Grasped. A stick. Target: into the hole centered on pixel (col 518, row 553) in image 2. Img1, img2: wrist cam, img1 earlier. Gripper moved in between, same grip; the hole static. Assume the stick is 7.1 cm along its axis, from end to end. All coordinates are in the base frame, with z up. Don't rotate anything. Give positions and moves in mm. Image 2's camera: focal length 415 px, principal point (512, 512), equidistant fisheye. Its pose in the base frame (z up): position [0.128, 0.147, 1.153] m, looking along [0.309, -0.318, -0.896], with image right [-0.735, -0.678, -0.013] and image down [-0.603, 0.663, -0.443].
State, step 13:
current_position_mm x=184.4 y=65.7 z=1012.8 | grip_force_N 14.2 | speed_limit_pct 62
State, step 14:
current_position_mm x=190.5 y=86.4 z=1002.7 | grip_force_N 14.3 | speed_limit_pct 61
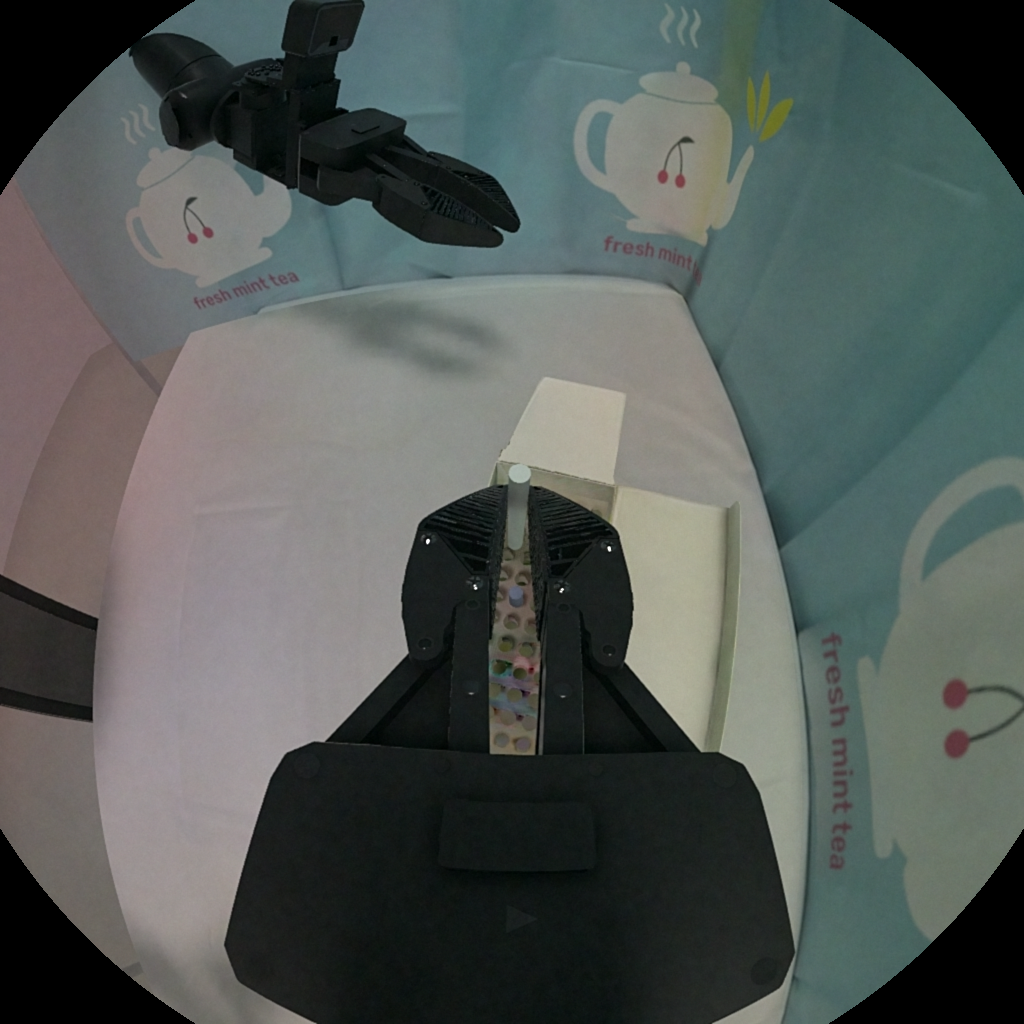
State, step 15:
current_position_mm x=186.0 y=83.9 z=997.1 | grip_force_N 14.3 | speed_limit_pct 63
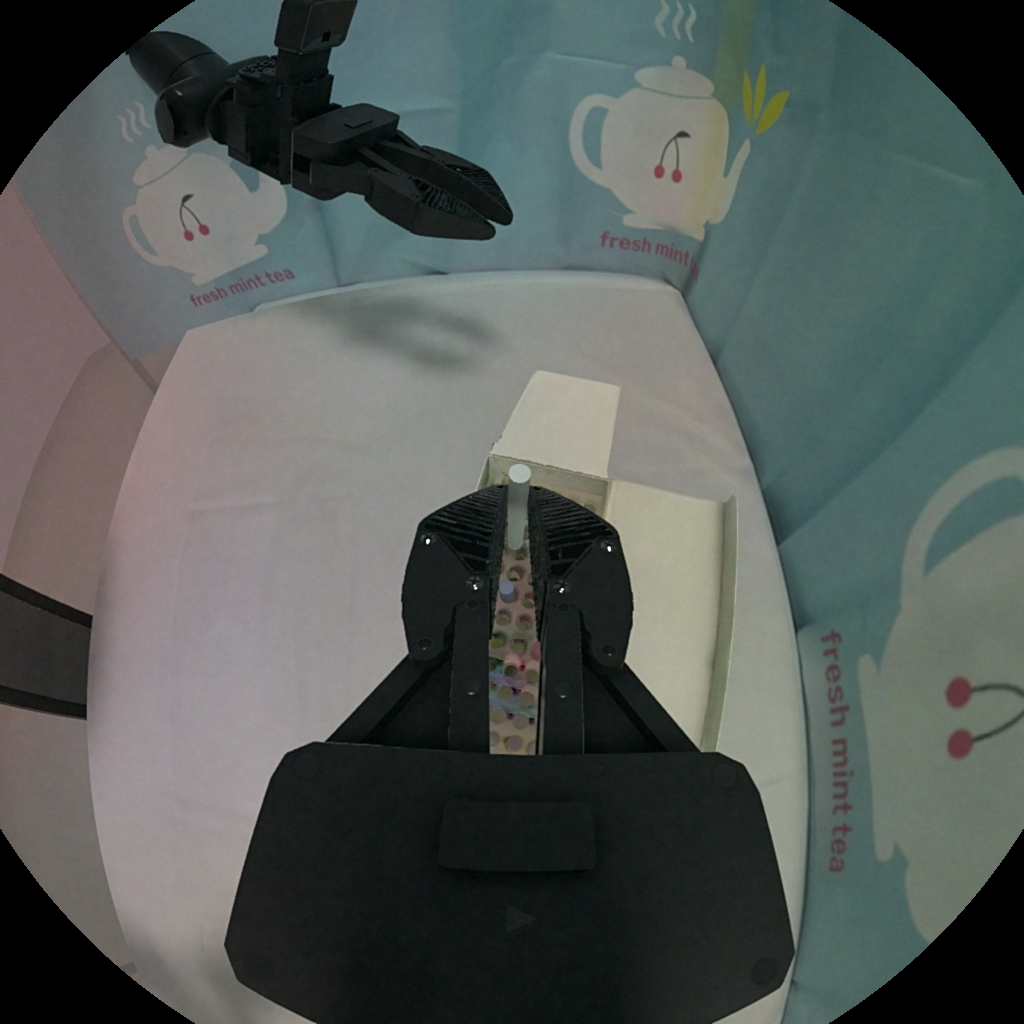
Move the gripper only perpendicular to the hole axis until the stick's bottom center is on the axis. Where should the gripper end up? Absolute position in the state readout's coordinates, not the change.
x=187.6 y=79.1 z=997.1

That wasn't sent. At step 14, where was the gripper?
x=190.5 y=86.4 z=1002.7
